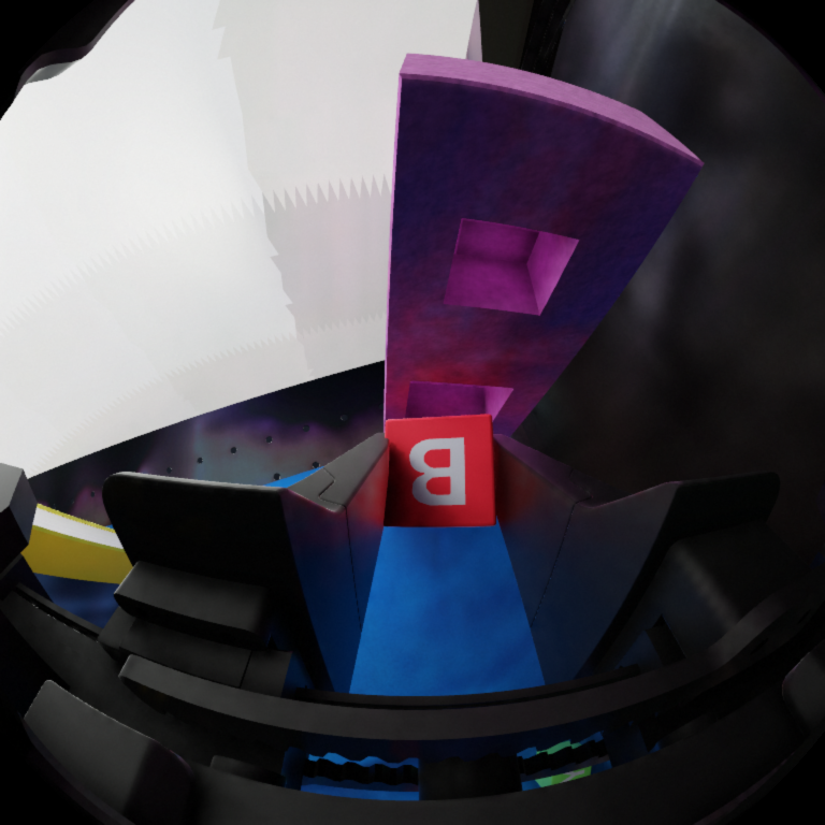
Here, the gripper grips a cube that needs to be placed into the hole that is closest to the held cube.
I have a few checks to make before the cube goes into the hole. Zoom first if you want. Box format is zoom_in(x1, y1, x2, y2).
zoom_in(330, 280, 620, 570)
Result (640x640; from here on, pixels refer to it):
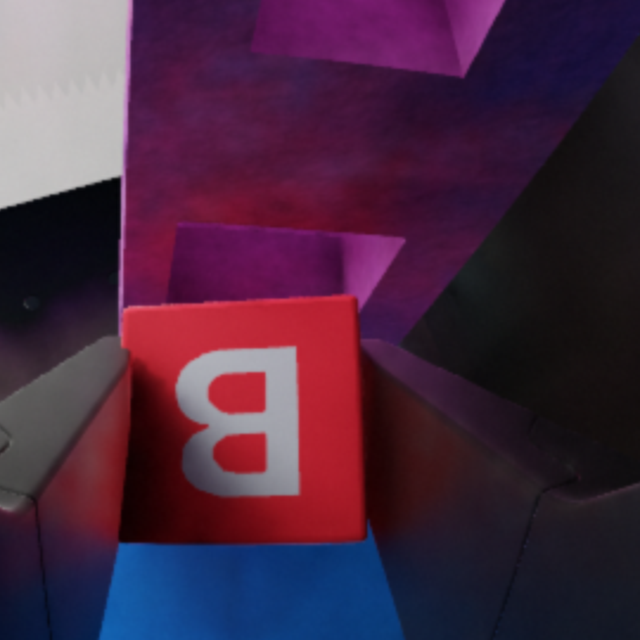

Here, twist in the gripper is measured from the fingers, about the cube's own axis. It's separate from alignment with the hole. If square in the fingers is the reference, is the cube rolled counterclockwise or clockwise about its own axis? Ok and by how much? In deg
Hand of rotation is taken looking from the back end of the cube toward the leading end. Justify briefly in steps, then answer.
Across its leading end, its midline runs from (149,336) to (357,325)
Square in the fingers, that would run from (146,330) to (355,332)
So it's rolled about 13° counterclockwise
Answer: counterclockwise, 13 deg

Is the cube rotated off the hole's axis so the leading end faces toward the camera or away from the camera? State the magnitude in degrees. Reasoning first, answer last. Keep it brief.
Leading end at (252,331)
20 mm back along its center line: (253,473)
If it were straight, that would be at (252,469)
The difference has a component of 4.3 px away from the camera
At about 1.67 px/mm, that's 4.3 / 1.67 = 2.6 mm
Its back end leans asin(2.6 / 20) = 7° that way, so its leading end points toward the camera
Answer: toward, 7 deg

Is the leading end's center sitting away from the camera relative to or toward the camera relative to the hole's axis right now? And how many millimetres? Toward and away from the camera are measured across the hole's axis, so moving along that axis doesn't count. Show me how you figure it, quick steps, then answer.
Leading end at (252,331), hole at (274,281)
Gap along the axis ≈ 9.4 mm
Pushed straight in, it lands at (251,272)
Its miss has a component of 10.0 px toward the camera
Scale that way ≈ 3.07 px/mm
Offset = 10.0 / 3.07 = 3.3 mm
Answer: toward, 3.3 mm

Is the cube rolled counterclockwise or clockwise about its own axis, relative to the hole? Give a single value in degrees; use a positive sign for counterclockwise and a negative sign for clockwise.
16

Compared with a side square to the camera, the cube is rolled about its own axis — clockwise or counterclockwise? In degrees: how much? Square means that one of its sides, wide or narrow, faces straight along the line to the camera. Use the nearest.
counterclockwise, 7 deg

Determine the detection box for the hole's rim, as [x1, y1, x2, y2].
[163, 220, 407, 328]

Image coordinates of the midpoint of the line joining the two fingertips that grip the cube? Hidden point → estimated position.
(228,375)

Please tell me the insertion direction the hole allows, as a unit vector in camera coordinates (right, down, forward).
[0.03, -0.90, 0.44]

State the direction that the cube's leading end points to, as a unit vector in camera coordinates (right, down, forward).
[0.01, -0.95, 0.32]
